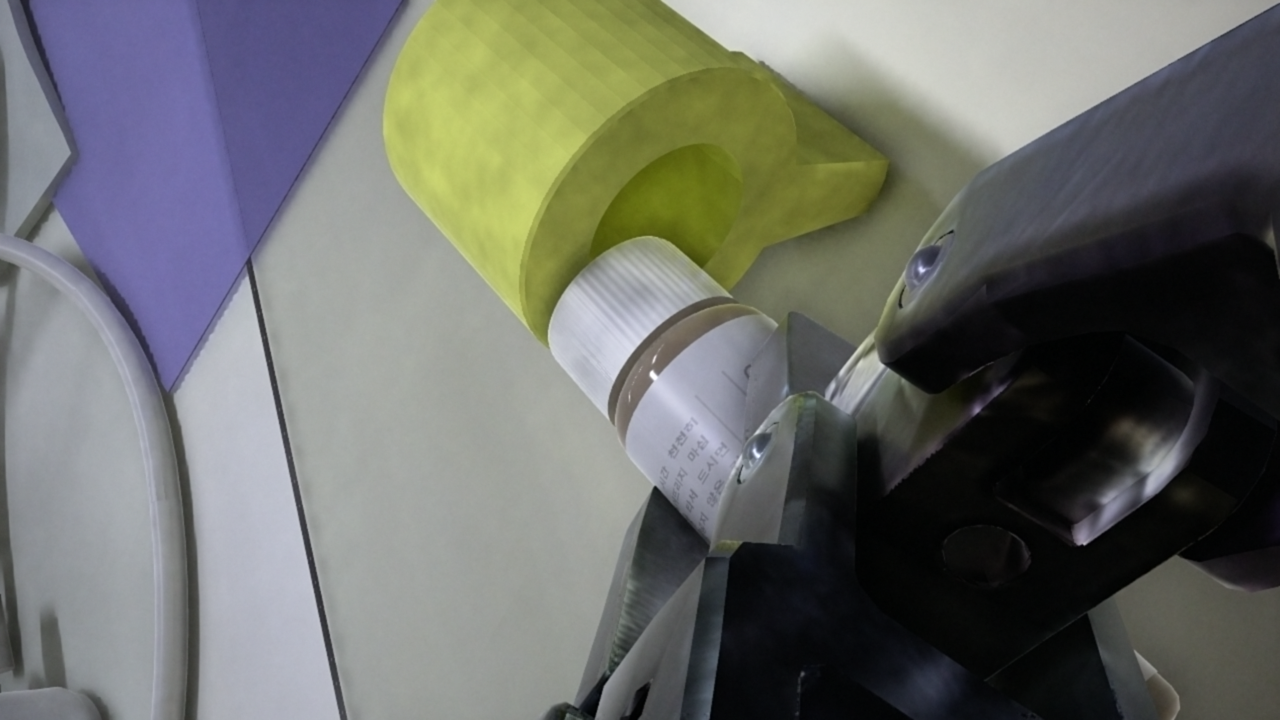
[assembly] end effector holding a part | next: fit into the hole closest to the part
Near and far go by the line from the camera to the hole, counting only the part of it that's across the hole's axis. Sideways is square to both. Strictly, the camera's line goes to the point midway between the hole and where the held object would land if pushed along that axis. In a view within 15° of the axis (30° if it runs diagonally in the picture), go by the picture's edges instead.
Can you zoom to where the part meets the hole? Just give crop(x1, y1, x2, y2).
crop(370, 40, 800, 470)
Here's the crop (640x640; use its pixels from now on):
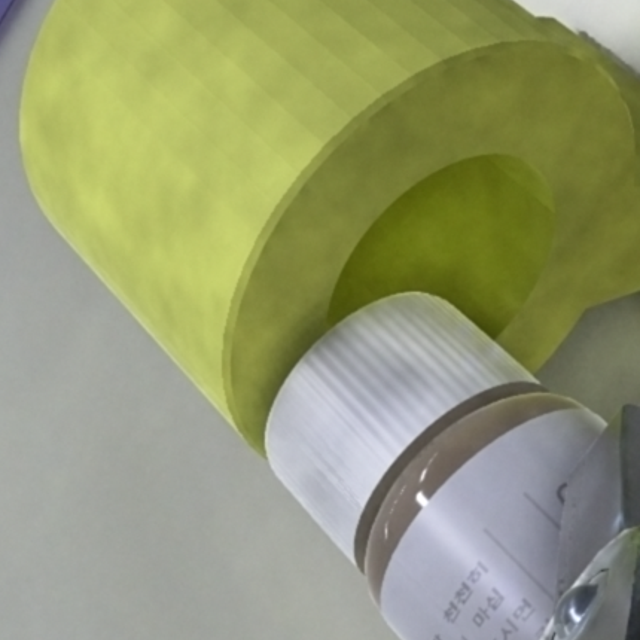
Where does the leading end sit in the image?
[361, 387]
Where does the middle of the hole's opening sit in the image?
[444, 278]
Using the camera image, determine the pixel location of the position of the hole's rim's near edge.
[382, 212]
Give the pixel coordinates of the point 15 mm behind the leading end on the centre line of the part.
[471, 498]
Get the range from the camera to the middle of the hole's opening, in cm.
14.4 cm
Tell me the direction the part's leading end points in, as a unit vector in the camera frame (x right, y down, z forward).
[-0.61, -0.63, 0.48]
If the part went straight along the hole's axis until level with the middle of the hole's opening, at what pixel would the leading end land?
[349, 375]
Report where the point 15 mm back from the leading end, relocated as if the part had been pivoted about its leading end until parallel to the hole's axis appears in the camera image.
[467, 495]
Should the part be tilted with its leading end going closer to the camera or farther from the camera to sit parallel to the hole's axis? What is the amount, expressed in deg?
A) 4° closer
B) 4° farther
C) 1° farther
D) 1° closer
B
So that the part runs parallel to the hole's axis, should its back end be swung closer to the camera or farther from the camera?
Closer
